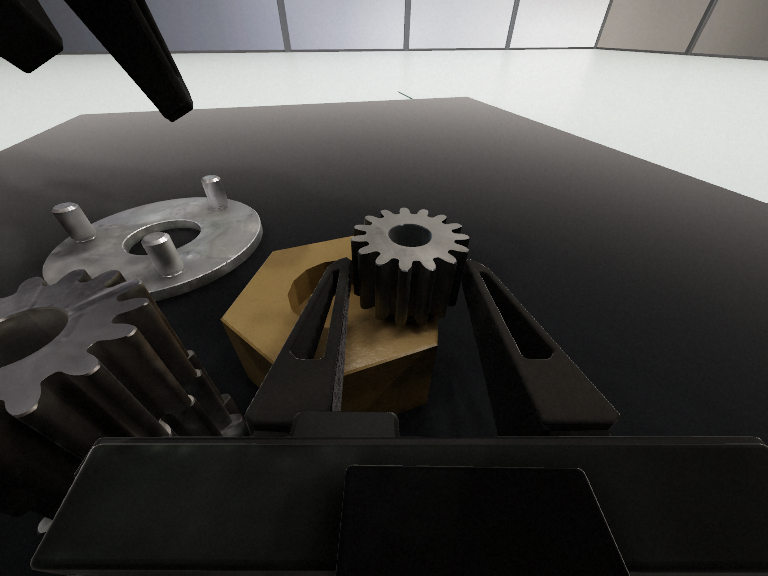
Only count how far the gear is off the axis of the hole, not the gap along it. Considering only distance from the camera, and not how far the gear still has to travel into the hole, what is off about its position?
It is too close to the camera

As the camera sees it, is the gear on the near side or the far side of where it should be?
the near side

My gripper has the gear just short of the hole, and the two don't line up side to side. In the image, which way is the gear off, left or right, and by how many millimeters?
Right, 27.1 mm

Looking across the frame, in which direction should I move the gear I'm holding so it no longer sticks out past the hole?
To the left.

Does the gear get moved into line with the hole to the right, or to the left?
left
